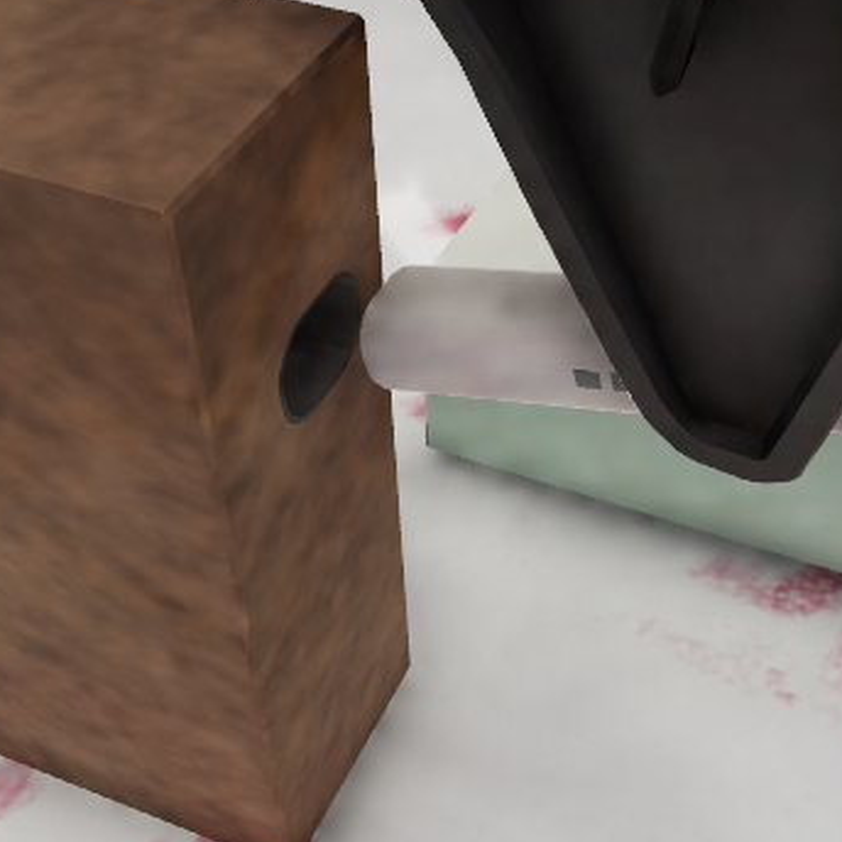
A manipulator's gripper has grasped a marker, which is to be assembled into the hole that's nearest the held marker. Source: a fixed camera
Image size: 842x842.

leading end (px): [389, 325]
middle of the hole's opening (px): [321, 347]
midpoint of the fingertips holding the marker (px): [675, 343]
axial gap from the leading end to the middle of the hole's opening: 2 mm
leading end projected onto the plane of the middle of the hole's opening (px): [367, 319]
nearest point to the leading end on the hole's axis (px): [345, 354]
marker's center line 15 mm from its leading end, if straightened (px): [530, 364]
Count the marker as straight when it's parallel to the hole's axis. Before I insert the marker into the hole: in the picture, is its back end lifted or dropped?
Lifted
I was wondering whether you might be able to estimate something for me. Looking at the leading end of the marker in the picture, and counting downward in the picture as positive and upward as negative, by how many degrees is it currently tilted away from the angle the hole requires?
+10°
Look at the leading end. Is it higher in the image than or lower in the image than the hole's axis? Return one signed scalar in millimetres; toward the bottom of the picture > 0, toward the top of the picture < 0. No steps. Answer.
-4
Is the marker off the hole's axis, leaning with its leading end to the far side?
yes
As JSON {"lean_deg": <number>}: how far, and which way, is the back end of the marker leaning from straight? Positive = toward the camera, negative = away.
{"lean_deg": 10}
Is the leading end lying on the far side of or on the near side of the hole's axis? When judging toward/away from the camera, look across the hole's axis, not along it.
far side
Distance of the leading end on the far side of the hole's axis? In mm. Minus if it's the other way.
9
